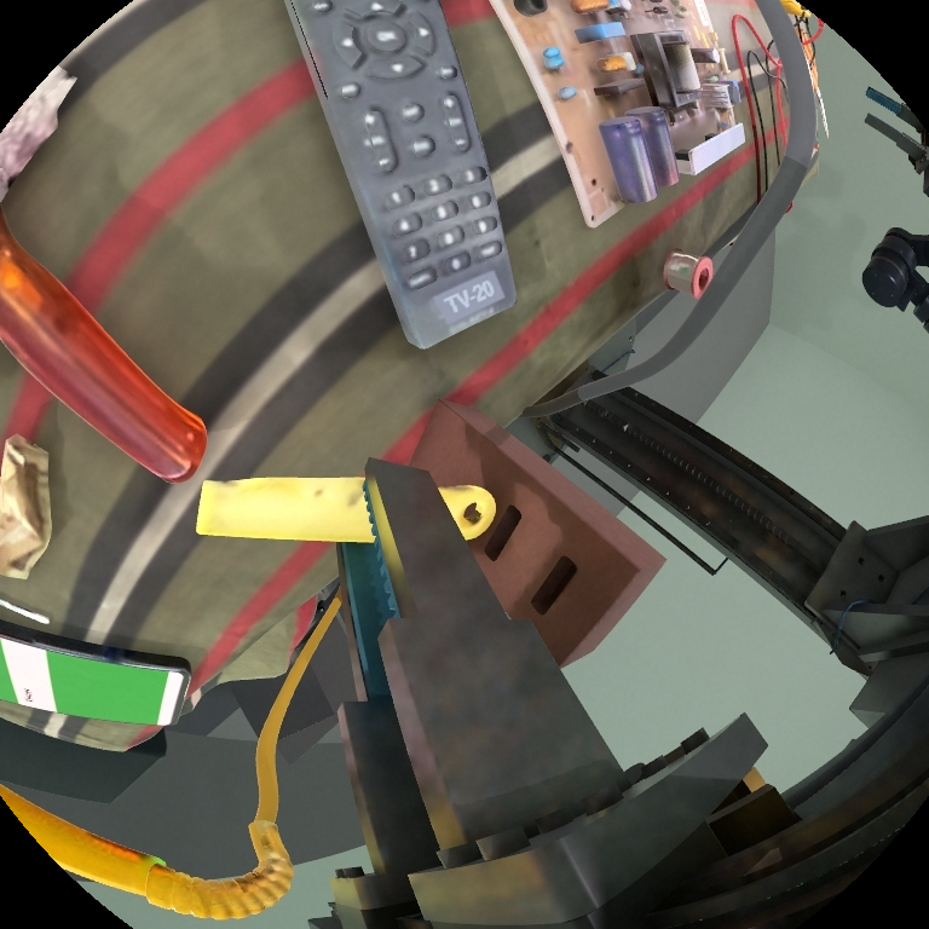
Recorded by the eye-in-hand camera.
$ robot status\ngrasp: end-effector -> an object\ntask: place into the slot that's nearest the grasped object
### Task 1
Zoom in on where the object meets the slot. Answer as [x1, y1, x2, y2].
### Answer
[320, 410, 570, 660]
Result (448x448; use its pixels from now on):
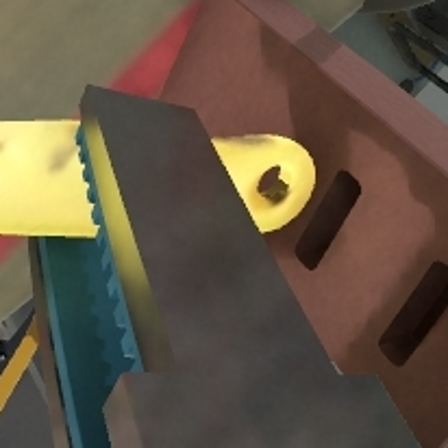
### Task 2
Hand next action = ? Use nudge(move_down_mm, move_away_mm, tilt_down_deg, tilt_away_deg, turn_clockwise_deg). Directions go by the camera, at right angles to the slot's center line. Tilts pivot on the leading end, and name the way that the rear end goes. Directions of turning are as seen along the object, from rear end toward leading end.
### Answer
nudge(6.6, -0.2, -1, -5, 9)
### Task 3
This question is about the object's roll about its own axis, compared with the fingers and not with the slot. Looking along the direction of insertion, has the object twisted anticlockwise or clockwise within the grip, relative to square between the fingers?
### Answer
anticlockwise
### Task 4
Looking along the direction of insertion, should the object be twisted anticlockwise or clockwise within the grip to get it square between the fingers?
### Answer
clockwise
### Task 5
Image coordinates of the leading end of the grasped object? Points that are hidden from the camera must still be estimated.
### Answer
(308, 186)
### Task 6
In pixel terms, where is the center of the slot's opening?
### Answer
(326, 221)
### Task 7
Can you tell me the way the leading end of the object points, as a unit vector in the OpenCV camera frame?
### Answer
[0.78, 0.08, 0.62]
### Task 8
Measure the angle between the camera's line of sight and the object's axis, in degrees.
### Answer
47 degrees
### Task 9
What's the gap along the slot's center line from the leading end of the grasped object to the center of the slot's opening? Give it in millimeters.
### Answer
4.9 mm
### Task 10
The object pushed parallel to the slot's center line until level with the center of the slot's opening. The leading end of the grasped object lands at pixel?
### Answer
(325, 186)
